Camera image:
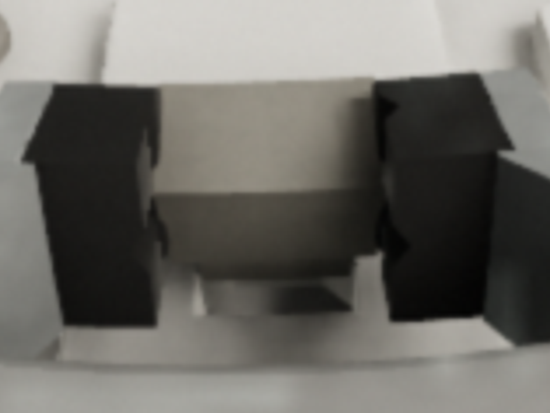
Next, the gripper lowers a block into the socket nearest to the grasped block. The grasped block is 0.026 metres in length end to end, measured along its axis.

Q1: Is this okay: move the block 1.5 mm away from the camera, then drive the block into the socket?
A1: No. That move goes the wrong way. Swing the block's upper end 7.6 degrees away from the camera, pivoting on its bottom. Shift the block 1.5 mm toward the camera. Then slide it straight in.
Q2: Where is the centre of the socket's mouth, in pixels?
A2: (275, 278)
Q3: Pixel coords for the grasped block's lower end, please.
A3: (275, 248)
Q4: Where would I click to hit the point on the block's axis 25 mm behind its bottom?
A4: (267, 139)
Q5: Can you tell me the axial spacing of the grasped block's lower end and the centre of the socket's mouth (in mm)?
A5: 4.4 mm
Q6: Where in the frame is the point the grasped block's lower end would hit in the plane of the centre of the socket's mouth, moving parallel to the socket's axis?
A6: (276, 267)
